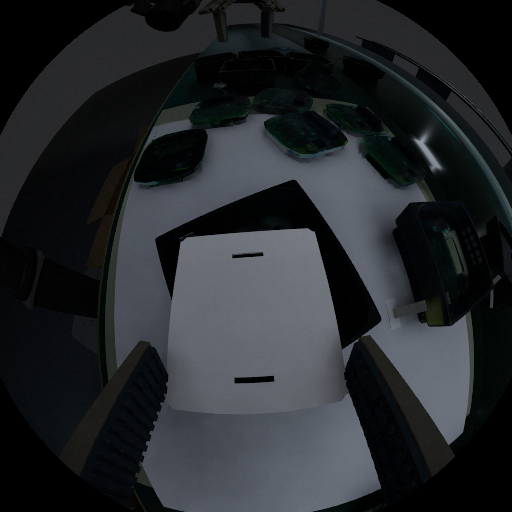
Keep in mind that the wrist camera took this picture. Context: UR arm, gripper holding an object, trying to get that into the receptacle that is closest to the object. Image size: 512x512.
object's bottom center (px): (250, 312)
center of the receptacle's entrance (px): (263, 280)
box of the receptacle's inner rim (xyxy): [158, 181, 378, 402]
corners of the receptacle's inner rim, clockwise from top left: (158, 239), (293, 181), (378, 319), (220, 402)
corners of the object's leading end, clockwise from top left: (180, 250), (315, 240), (345, 383), (167, 392)
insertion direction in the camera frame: [0.03, 0.34, 0.94]
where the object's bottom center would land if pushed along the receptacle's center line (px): (251, 313)
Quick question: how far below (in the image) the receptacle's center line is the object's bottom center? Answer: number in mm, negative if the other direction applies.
+15.1
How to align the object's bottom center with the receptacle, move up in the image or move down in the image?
up
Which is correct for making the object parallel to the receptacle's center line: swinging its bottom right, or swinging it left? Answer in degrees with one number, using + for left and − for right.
+0.6
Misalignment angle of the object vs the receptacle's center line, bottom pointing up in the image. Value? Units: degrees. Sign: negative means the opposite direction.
-13.2
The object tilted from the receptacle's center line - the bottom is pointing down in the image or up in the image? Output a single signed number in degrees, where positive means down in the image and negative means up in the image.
+13.2
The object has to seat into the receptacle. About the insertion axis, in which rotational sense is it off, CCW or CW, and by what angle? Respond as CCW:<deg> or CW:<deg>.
CW:21.6
